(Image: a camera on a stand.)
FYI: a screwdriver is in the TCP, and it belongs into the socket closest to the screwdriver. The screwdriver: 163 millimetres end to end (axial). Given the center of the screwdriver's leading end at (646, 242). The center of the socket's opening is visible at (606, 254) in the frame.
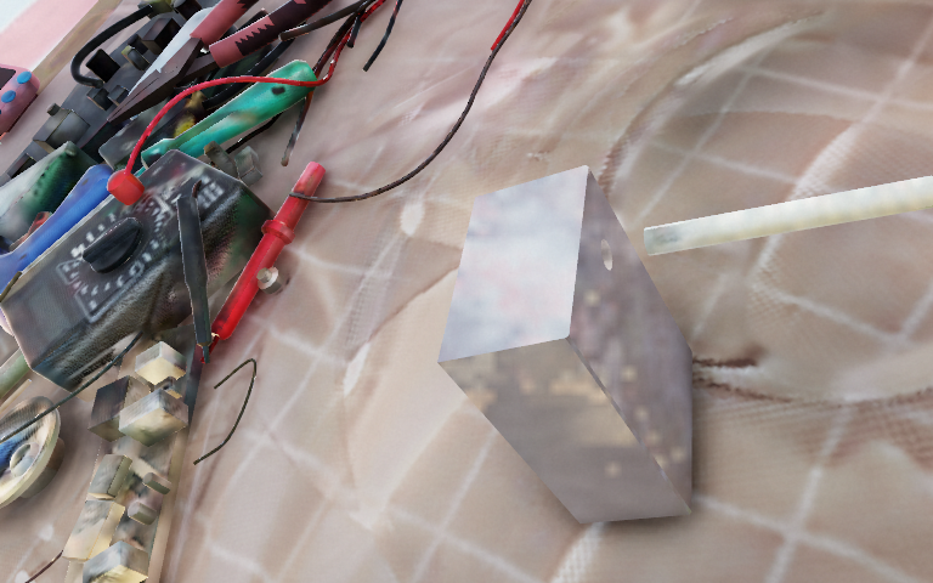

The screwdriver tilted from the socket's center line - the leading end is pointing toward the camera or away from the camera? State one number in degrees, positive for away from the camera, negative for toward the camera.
-5
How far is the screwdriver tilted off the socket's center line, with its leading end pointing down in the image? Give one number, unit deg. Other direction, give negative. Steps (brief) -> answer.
Leading end at (646, 242)
50 mm back along its center line: (894, 192)
If it were straight, that would be at (893, 183)
The difference has a component of 8.5 px down in the image
At about 5.08 px/mm, that's 8.5 / 5.08 = 1.7 mm
Its tail end leans asin(1.7 / 50) = 2° that way, so its leading end points up in the image
Final answer: -2
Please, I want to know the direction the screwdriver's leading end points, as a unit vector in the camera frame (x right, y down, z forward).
[-0.91, 0.18, 0.38]
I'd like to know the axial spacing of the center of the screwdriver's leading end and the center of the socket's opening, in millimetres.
9.6
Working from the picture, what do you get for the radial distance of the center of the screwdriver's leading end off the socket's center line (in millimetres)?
0.6
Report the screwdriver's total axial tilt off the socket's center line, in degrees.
6
